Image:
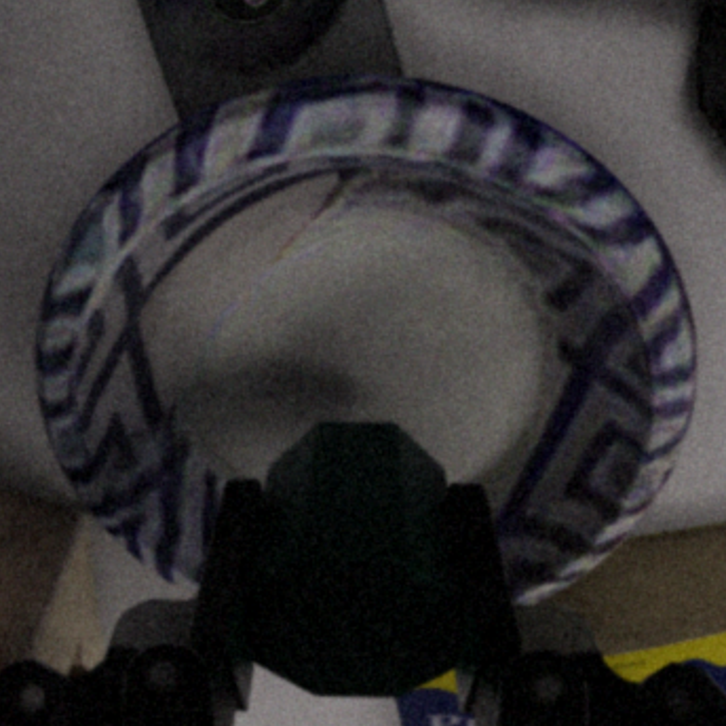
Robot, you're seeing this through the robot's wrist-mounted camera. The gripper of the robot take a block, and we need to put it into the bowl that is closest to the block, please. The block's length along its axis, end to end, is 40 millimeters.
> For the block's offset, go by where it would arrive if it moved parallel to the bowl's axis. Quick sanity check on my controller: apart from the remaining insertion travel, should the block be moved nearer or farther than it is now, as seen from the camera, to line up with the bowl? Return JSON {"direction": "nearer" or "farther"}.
{"direction": "nearer"}

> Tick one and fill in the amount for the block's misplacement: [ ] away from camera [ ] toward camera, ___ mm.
Away from camera, 5.9 mm

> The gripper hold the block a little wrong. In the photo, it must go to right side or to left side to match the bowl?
Right side

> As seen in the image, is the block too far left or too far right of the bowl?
Too far left

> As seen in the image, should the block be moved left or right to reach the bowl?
Right

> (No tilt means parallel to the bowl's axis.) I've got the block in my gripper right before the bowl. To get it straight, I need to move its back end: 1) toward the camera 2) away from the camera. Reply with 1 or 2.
2

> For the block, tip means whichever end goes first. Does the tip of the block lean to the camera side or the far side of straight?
It leans to the far side, by 8°.

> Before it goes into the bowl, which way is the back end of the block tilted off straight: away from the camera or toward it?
The back end is tilted 8° toward the camera.
